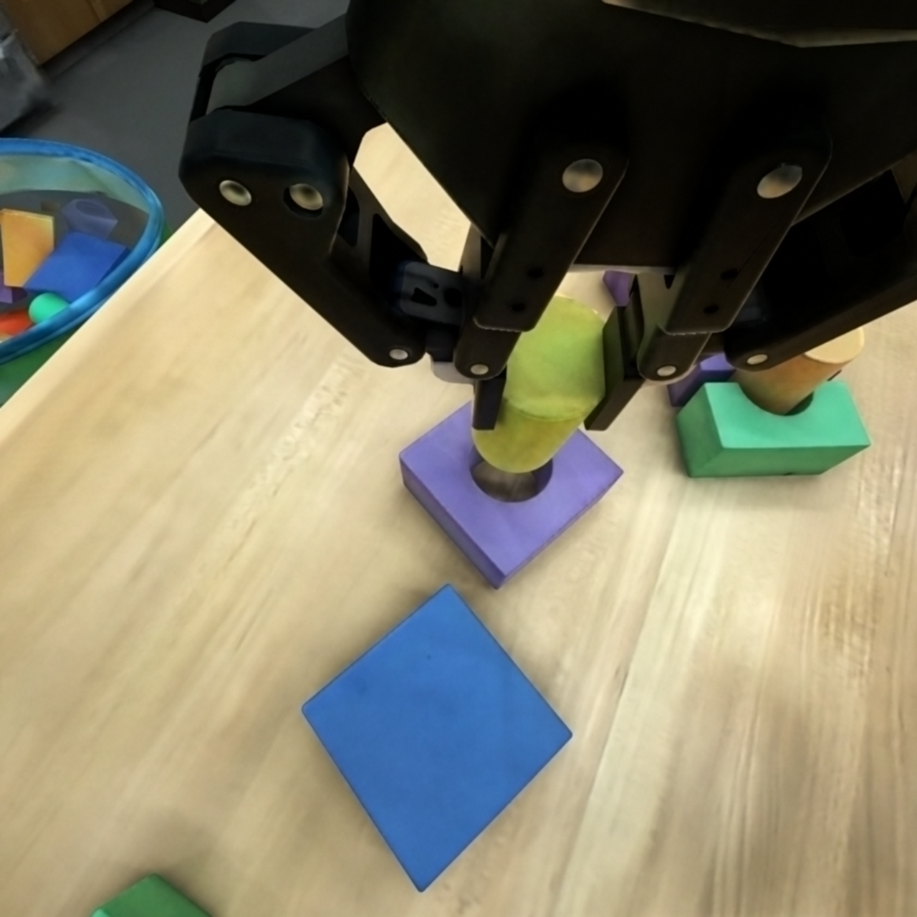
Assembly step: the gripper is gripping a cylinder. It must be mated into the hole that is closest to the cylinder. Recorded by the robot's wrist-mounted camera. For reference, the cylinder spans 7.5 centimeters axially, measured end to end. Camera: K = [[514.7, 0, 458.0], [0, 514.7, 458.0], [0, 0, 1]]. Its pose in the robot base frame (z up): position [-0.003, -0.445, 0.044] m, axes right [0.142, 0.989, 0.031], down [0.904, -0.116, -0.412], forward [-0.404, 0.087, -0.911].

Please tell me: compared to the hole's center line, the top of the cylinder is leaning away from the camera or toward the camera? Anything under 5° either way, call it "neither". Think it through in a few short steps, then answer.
Leading end at (516, 429)
50 mm back along its center line: (536, 387)
If it were straight, that would be at (536, 360)
The difference has a component of 24.6 px toward the camera
At about 2.5 px/mm, that's 24.6 / 2.5 = 9.8 mm
Its top leans asin(9.8 / 50) = 11° that way, so its leading end points away from the camera
Answer: Toward
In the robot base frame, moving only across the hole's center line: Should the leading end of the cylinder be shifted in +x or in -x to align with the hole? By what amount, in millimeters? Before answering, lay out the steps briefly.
Move right ≈ 1.9 mm, along [0.43, 0.90, 0.00]
Move away from the camera ≈ -4.3 mm, along [-0.90, 0.43, 0.00]
x: 1.9 × 0.43 + -4.3 × -0.9 = 4.7 mm
Answer: 4.7 mm +x
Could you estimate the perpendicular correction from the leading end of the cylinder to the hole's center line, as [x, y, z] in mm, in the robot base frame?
[4.6, -0.2, 0.0]
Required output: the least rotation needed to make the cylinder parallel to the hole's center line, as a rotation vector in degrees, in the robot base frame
[-2, -12, 0]
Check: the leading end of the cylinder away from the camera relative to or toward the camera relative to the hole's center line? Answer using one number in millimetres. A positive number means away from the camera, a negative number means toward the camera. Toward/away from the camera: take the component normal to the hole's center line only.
4.3
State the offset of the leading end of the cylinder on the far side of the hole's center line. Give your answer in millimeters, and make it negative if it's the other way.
4.3
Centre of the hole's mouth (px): (510, 462)
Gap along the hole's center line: 25.0 mm
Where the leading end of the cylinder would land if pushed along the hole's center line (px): (509, 453)
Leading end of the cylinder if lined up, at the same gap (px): (518, 438)
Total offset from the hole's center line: 4.6 mm
